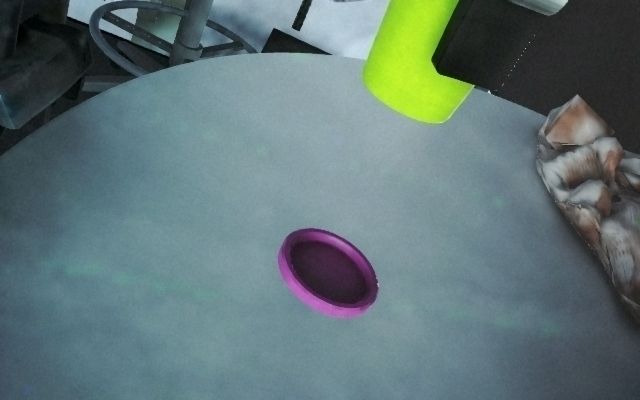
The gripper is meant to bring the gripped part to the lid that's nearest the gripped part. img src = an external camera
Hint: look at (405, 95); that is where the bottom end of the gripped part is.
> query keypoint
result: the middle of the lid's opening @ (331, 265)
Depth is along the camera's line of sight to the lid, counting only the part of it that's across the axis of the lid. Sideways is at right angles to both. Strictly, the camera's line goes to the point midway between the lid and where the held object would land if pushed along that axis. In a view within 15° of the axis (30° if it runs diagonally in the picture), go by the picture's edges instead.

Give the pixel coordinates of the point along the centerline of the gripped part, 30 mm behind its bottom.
(445, 18)
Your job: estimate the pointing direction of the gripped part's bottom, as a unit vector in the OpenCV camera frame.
[-0.38, 0.76, 0.53]
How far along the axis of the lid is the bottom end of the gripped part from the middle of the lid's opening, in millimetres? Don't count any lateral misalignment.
90.5 mm
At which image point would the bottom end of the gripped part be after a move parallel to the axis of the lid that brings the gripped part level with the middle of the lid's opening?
(309, 264)
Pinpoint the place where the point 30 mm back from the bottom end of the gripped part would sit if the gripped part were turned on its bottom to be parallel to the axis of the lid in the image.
(447, 20)
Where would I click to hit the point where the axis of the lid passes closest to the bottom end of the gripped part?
(429, 101)
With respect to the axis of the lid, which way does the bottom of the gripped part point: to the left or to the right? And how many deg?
right, 1°
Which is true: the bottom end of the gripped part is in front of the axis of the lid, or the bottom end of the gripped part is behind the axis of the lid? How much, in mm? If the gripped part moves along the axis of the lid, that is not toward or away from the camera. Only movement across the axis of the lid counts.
in front, 7.3 mm
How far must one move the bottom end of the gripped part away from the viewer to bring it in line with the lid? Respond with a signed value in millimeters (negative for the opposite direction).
7.3
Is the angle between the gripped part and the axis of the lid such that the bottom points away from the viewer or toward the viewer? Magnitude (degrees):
toward, 1°
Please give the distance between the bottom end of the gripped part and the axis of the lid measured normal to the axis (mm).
11.6 mm
